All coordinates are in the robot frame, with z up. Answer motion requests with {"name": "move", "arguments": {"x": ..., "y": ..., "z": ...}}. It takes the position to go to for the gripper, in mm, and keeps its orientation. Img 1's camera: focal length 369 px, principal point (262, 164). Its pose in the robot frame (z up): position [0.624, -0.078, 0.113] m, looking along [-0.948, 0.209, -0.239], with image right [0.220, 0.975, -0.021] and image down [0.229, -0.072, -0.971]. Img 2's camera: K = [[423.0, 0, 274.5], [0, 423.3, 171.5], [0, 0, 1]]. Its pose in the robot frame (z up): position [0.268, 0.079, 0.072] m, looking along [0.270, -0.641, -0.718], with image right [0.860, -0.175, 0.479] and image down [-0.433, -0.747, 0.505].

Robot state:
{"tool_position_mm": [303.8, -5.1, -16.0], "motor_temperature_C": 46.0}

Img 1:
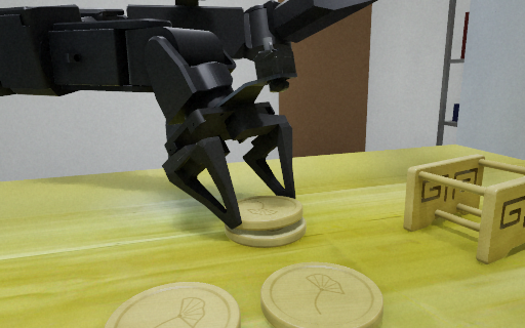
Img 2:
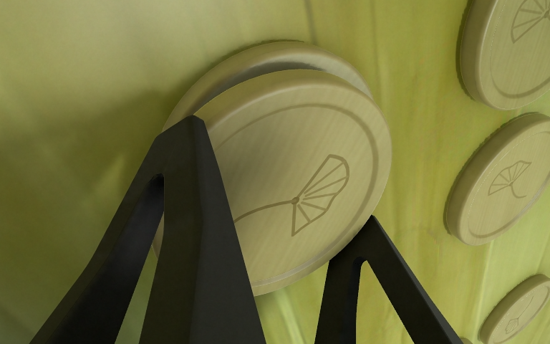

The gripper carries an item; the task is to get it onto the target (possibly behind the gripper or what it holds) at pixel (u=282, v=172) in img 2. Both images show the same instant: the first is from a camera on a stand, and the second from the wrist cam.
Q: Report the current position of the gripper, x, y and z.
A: [303.8, -5.1, -16.0]
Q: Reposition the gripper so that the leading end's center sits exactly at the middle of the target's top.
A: {"name": "move", "arguments": {"x": 309.4, "y": -4.0, "z": -19.1}}
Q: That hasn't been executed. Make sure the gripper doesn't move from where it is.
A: {"name": "move", "arguments": {"x": 303.8, "y": -5.1, "z": -16.0}}
